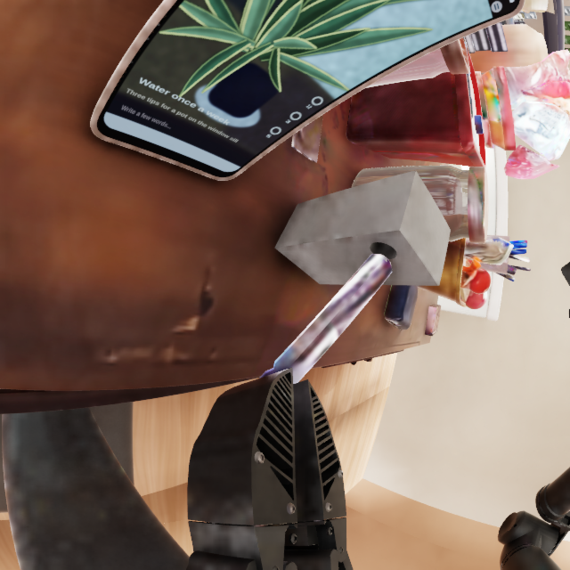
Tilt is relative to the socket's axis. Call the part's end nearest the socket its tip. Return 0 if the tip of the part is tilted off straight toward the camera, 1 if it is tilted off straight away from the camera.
0

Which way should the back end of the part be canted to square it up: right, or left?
It should be canted right.

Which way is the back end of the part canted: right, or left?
It's canted left.

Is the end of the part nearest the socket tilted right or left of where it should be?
right

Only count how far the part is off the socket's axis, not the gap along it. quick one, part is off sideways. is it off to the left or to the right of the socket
to the right
